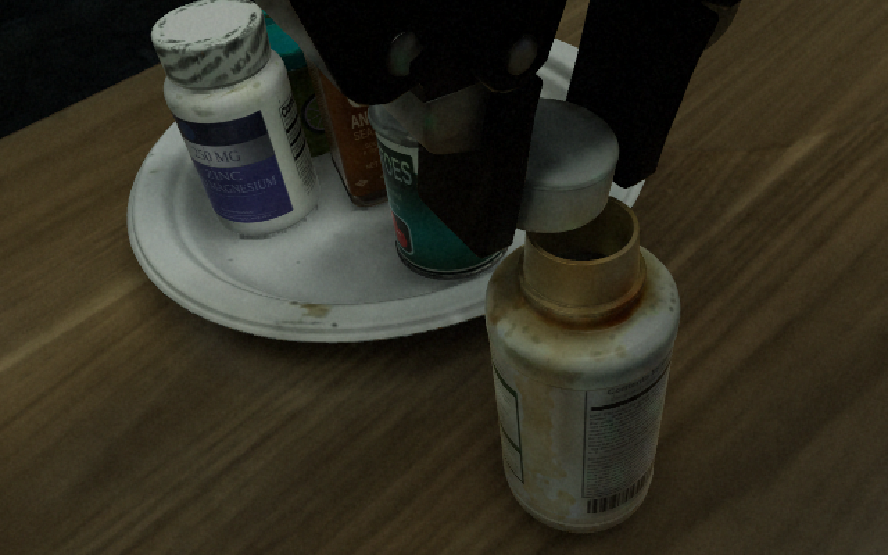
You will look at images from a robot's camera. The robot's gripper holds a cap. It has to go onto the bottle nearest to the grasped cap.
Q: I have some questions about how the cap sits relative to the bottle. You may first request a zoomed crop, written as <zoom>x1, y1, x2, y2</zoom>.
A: <zoom>400, 30, 730, 360</zoom>
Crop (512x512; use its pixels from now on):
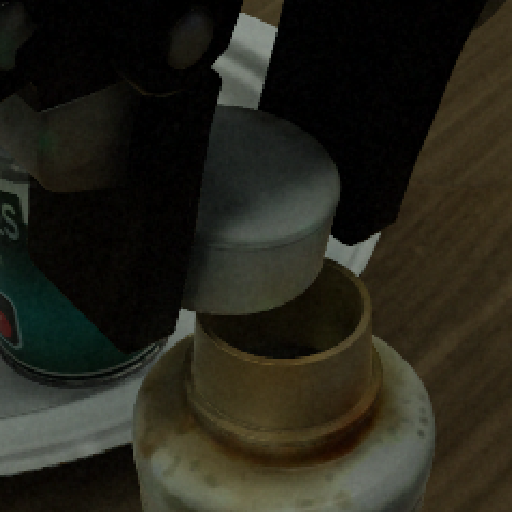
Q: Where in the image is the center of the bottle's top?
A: (282, 303)
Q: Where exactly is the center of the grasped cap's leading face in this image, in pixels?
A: (213, 239)
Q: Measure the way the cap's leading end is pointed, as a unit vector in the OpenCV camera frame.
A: [-0.05, 0.64, 0.77]
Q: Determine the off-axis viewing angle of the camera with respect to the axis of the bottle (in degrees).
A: 48.7°
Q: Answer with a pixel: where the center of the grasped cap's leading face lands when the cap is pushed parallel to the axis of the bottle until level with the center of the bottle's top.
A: (214, 285)
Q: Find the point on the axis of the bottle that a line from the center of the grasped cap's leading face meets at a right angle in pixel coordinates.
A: (283, 257)
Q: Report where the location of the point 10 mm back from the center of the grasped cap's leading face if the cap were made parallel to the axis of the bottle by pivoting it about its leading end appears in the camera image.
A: (211, 173)
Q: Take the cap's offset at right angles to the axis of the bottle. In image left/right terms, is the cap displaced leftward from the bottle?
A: Yes
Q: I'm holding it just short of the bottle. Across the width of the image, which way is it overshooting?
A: To the left.
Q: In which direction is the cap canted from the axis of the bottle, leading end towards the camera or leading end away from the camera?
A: away
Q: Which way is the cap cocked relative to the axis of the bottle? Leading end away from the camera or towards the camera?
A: away
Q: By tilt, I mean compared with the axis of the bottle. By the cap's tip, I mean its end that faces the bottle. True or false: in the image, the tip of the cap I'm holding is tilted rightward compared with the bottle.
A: False
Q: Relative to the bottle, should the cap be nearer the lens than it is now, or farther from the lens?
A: Nearer
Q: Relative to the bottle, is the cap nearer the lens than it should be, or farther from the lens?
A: Farther
